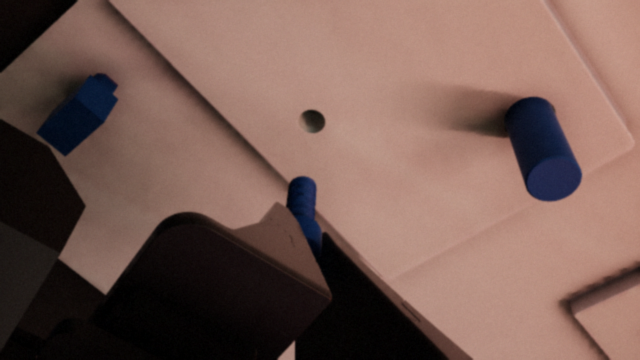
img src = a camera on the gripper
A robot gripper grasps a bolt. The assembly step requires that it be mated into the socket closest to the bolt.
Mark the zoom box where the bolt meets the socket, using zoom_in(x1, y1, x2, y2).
zoom_in(210, 70, 420, 280)
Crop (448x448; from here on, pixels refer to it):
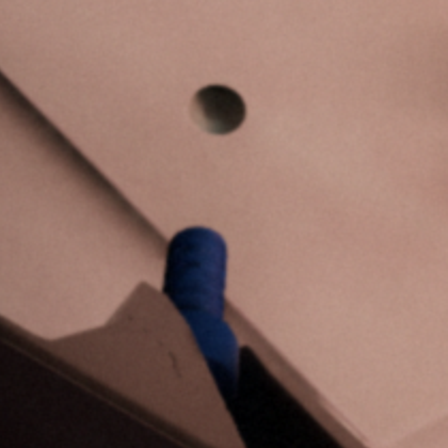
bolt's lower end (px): (197, 250)
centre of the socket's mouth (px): (216, 110)
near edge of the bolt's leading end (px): (200, 226)
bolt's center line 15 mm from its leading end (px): (190, 320)
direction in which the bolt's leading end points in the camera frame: [0.04, -0.58, 0.81]
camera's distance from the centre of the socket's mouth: 23.8 cm
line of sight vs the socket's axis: 30°
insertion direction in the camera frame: [0.05, -0.57, 0.82]
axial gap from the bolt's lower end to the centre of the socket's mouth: 0.0424 m
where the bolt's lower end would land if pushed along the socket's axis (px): (216, 96)

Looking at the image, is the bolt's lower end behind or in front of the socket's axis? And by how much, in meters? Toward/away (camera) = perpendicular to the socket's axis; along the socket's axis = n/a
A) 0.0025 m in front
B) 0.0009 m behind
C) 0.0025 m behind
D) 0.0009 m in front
A

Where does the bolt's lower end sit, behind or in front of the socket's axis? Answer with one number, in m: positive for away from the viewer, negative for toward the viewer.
-0.0025

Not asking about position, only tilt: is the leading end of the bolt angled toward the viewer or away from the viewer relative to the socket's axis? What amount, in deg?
toward, 1°

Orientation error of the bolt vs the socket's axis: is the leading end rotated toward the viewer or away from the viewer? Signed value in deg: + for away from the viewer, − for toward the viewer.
-1
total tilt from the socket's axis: 1°
